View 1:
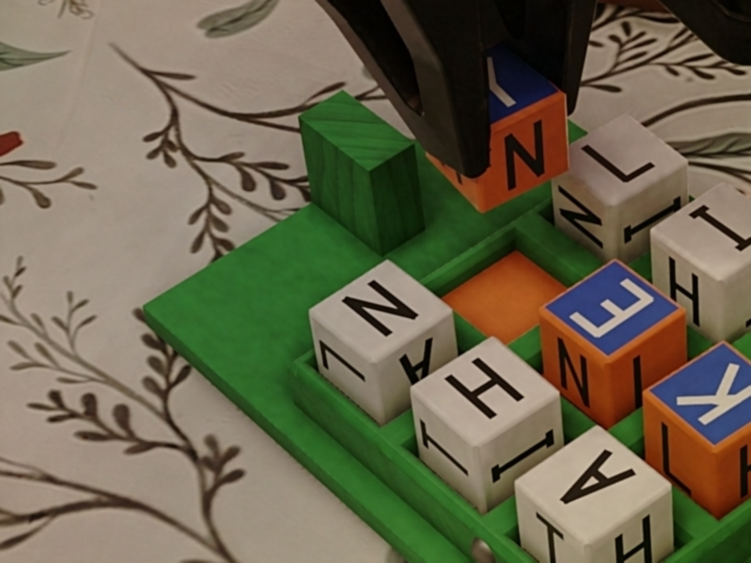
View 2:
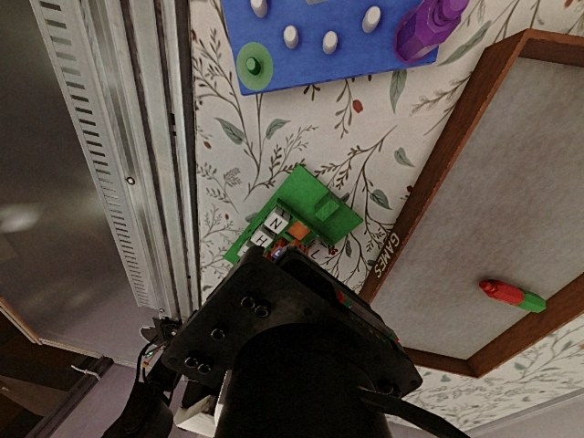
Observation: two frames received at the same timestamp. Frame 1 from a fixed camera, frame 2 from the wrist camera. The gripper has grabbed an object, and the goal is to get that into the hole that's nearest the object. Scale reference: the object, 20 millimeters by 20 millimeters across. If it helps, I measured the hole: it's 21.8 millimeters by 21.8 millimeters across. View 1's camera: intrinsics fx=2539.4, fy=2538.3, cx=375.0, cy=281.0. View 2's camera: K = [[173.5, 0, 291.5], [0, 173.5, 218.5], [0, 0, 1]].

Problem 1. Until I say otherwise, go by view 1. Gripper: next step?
Twist the object 7° counterclockwise, as seen from its back end. Then guide it straight in.

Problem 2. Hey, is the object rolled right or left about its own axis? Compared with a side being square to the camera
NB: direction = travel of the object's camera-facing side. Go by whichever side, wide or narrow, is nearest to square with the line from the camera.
Right
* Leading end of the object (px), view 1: (497, 164)
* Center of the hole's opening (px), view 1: (508, 285)
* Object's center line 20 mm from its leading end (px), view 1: (491, 84)
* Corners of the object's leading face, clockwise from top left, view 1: (423, 156), (512, 113), (572, 172), (481, 217)
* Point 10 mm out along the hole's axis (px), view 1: (504, 248)
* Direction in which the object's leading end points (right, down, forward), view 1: [0.09, 0.69, 0.72]
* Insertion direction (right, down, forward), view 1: [0.11, 0.71, 0.69]
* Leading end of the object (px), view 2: (295, 249)
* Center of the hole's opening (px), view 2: (298, 232)
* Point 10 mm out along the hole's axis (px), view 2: (297, 237)
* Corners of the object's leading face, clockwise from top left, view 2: (282, 247), (296, 238), (309, 250), (295, 259)
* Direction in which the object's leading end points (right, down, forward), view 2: [0.15, -0.49, 0.86]
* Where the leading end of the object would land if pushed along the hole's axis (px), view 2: (298, 232)
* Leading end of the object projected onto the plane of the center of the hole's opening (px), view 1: (509, 285)

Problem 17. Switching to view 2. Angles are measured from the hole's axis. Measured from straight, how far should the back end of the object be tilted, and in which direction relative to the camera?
2°, toward the camera

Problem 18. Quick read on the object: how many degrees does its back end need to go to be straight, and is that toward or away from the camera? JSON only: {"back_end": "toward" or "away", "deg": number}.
{"back_end": "toward", "deg": 2}

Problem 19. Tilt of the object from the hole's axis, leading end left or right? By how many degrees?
Right, 2°

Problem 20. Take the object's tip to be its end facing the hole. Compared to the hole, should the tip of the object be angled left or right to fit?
Left.
